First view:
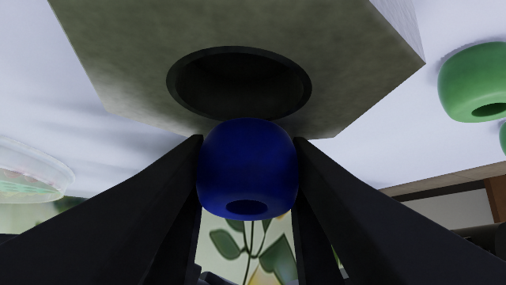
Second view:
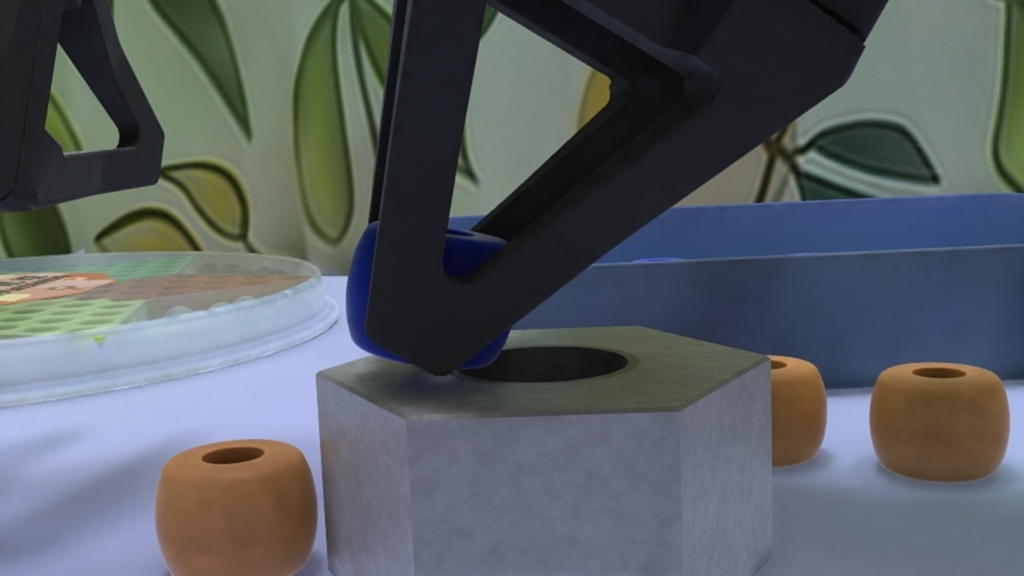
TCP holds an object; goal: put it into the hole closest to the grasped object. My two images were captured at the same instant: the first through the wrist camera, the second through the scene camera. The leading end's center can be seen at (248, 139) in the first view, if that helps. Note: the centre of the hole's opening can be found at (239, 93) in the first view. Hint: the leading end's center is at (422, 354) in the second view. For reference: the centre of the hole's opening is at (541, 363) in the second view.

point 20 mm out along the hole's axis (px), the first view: (235, 175)
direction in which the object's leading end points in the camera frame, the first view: [0.01, -0.84, 0.54]
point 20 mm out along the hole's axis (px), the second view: (537, 248)
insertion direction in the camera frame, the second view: [0.04, 0.99, 0.14]
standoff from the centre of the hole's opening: 3.5 mm
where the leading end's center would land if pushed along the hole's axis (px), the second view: (423, 375)
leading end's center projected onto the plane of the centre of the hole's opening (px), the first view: (249, 128)
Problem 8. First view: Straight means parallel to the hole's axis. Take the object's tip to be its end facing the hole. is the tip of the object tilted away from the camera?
yes
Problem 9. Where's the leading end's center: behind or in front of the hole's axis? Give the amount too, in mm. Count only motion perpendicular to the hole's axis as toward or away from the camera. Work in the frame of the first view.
20.7 mm behind
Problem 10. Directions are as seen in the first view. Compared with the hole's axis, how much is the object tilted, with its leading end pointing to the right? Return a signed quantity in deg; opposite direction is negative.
-0.3
